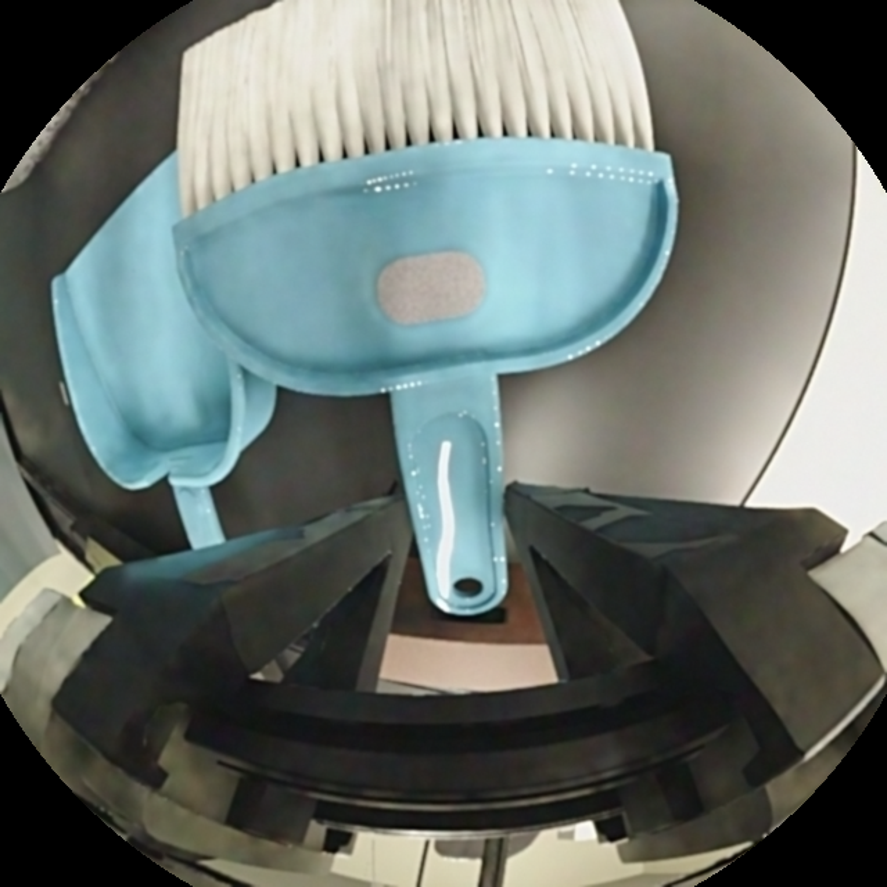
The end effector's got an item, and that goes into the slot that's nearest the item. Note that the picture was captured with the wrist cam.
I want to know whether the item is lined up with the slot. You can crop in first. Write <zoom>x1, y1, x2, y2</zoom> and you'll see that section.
<zoom>240, 290, 640, 690</zoom>
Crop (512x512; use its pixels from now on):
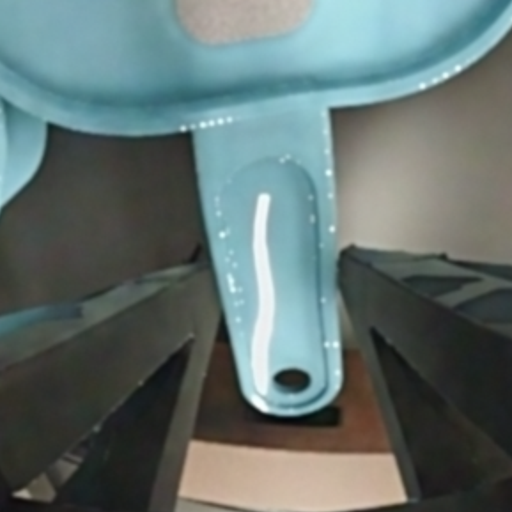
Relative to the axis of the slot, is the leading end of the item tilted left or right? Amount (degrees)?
right, 1.3 degrees
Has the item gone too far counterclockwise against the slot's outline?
Yes
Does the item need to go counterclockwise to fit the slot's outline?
No
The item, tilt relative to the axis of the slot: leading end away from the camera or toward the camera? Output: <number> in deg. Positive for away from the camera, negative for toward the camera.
-4.1
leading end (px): (293, 407)
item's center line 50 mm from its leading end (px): (279, 267)
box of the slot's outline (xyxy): [246, 400, 340, 428]
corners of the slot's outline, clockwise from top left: (250, 400), (340, 406), (339, 428), (246, 422)
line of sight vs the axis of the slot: 32.4 degrees
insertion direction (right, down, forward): [0.08, 0.87, 0.49]
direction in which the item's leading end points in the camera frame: [0.10, 0.90, 0.43]
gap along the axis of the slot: 7.0 mm
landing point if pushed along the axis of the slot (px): (293, 419)
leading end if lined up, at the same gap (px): (293, 402)
